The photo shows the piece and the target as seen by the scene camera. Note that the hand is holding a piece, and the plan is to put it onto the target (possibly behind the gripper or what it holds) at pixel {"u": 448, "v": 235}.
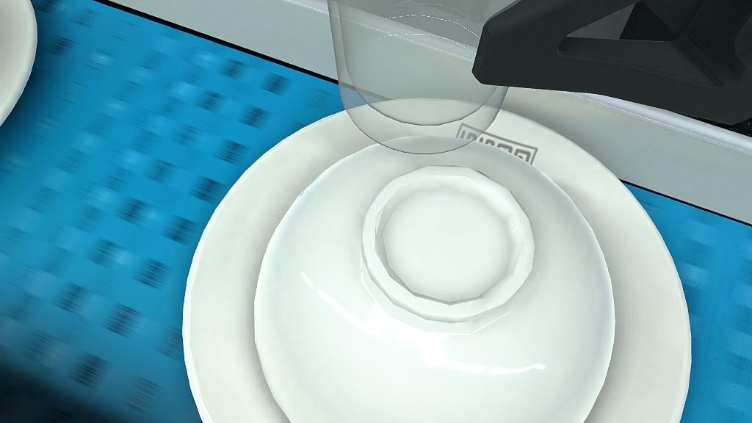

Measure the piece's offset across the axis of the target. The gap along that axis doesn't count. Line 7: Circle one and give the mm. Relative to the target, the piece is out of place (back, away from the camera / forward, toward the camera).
Back, away from the camera, 26 mm
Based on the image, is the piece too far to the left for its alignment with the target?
Yes
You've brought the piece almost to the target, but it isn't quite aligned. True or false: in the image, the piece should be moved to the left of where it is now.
False
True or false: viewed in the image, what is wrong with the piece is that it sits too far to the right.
False
